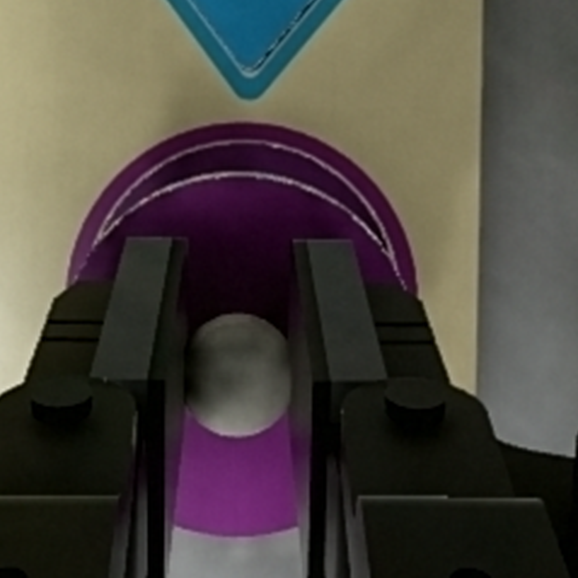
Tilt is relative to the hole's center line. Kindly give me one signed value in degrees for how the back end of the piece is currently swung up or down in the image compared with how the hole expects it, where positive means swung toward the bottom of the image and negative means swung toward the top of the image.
+5°
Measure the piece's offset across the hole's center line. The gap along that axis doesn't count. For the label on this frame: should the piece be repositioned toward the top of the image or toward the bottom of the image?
Top
